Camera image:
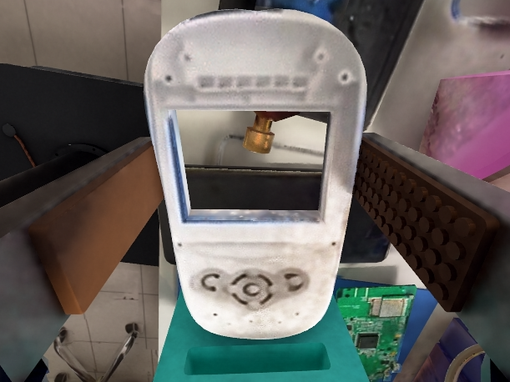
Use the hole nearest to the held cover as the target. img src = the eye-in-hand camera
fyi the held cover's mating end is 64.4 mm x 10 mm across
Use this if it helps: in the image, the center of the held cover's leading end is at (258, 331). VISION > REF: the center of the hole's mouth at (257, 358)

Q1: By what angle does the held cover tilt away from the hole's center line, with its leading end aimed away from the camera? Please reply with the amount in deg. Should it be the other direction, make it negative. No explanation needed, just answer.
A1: +1
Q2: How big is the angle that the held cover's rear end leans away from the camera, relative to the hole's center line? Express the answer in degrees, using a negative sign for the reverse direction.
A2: -1
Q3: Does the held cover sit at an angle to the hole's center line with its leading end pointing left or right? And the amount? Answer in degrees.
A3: 0°
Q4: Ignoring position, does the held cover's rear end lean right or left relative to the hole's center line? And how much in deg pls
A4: 0°
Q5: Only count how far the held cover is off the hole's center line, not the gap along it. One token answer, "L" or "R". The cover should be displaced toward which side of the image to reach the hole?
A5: L
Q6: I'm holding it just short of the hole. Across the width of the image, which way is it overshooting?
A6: To the right.
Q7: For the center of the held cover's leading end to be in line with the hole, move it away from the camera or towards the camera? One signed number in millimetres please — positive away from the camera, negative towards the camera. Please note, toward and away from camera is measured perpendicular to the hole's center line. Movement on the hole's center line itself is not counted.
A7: -6.7
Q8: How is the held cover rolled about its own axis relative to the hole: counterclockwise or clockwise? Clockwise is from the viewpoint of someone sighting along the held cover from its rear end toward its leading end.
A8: clockwise
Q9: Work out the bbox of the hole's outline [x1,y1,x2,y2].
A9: [182, 342, 332, 375]
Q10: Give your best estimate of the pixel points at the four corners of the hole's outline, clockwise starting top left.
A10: (188, 347), (324, 342), (332, 370), (182, 375)
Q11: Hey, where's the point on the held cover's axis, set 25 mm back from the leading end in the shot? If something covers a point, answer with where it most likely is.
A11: (258, 292)
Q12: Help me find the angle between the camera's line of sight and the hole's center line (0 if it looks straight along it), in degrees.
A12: 33
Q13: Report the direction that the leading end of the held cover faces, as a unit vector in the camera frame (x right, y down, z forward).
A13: [0.02, 0.92, 0.39]
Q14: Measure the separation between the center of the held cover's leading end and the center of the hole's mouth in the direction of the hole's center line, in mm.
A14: 9.1
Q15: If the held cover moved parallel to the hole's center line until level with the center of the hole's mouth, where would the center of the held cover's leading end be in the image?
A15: (258, 344)
